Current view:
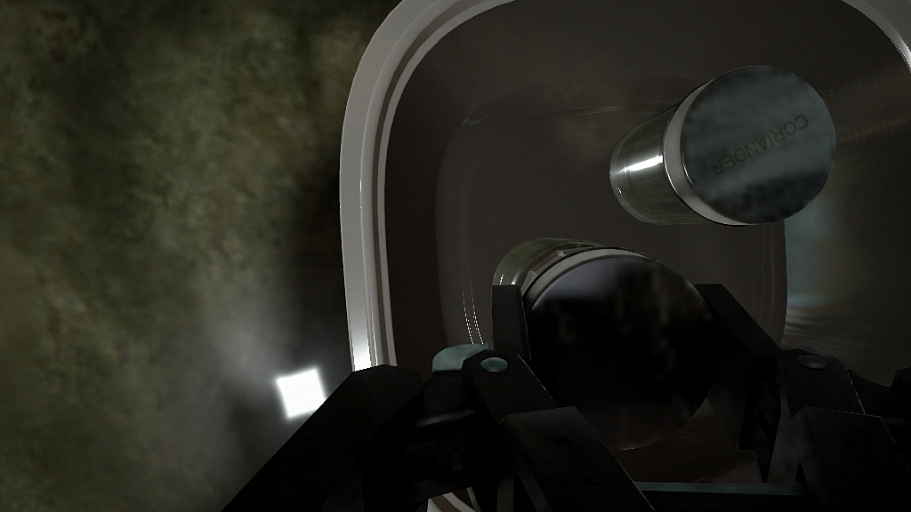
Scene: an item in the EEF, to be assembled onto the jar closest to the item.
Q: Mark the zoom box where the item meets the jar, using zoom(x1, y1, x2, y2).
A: zoom(460, 170, 740, 450)
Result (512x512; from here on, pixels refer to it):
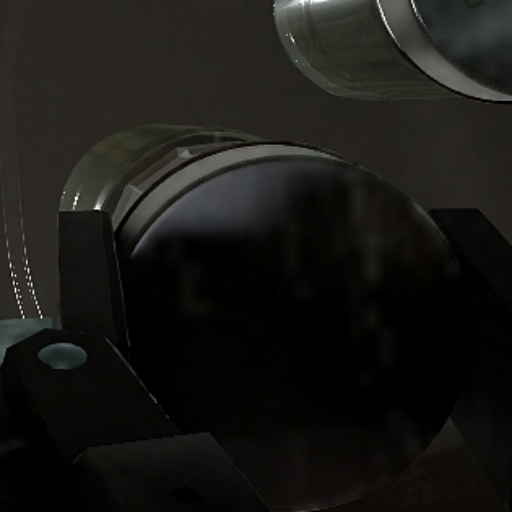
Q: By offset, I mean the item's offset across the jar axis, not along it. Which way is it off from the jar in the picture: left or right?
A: Left
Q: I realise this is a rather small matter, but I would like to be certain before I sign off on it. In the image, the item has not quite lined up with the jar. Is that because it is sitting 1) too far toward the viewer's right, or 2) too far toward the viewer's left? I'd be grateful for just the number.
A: 2
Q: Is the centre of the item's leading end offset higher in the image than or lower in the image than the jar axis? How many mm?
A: 2.4 mm lower
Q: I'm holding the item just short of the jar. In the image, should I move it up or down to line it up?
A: up
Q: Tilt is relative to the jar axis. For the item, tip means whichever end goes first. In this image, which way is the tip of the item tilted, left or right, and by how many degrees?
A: Right, 3 degrees
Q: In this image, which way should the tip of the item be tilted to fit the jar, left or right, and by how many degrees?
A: Left, 3 degrees
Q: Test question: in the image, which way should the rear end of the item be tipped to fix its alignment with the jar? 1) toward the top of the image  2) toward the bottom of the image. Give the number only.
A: 1
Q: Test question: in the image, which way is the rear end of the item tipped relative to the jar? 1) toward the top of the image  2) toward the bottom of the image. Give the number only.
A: 2
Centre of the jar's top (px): (231,265)
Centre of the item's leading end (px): (266,311)
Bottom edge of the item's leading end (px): (262,478)
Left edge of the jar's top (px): (108,265)
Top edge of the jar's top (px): (232,141)
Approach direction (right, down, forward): [-0.02, -0.03, 1.00]
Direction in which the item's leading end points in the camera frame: [0.03, -0.10, 0.99]
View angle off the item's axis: 16 degrees
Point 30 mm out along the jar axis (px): (280,293)
